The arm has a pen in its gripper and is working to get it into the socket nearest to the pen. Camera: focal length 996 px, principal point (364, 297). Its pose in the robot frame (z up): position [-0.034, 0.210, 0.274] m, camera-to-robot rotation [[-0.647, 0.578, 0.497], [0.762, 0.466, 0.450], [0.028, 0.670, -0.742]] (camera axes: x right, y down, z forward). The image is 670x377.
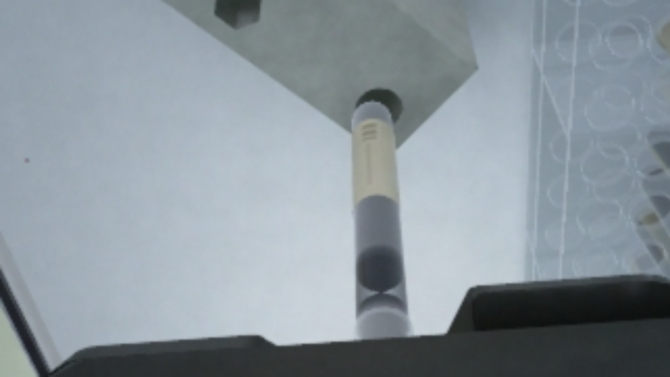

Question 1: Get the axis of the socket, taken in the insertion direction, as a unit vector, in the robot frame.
[0.00, 0.00, -1.00]
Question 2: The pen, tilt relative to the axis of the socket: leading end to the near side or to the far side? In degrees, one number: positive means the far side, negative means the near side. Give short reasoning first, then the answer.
Leading end at (371, 115)
50 mm back along its center line: (378, 232)
If it were straight, that would be at (379, 245)
The difference has a component of 12.7 px to the near side
At about 3.8 px/mm, that's 12.7 / 3.8 = 3.3 mm
Its tail end leans asin(3.3 / 50) = 4° that way, so its leading end points to the far side
Final answer: 4
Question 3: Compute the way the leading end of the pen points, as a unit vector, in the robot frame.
[0.05, 0.05, -1.00]
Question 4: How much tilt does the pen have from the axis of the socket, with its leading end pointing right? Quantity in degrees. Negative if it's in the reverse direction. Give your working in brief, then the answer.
Leading end at (371, 115)
50 mm back along its center line: (378, 232)
If it were straight, that would be at (379, 245)
The difference has a component of 0.8 px left
At about 4.86 px/mm, that's 0.8 / 4.86 = 0.2 mm
Its tail end leans asin(0.2 / 50) = 0° that way
Final answer: 0
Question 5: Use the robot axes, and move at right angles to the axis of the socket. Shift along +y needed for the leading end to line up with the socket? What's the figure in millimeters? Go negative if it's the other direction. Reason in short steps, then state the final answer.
Move right ≈ 1.9 mm, along [-0.70, 0.72, 0.00]
Move to the far side ≈ 0.2 mm, along [0.72, 0.70, 0.00]
y: 1.9 × 0.72 + 0.2 × 0.7 = 1.5 mm
Final answer: 1.5
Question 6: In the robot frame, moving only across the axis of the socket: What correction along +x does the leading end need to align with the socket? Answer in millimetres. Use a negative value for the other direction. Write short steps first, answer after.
Move right ≈ 1.9 mm, along [-0.70, 0.72, 0.00]
Move to the far side ≈ 0.2 mm, along [0.72, 0.70, 0.00]
x: 1.9 × -0.7 + 0.2 × 0.72 = -1.2 mm
Final answer: -1.2
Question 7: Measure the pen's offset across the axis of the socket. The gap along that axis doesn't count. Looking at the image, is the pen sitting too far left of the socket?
Yes
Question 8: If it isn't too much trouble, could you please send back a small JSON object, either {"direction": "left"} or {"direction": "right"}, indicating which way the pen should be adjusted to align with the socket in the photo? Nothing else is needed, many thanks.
{"direction": "right"}
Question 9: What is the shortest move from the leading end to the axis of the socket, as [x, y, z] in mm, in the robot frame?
[-1.2, 1.5, 0.0]
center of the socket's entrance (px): (379, 109)
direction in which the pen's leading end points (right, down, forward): [-0.02, -0.62, 0.78]
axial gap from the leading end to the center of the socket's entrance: 3.0 mm
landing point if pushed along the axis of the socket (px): (371, 109)
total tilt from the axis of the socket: 4°
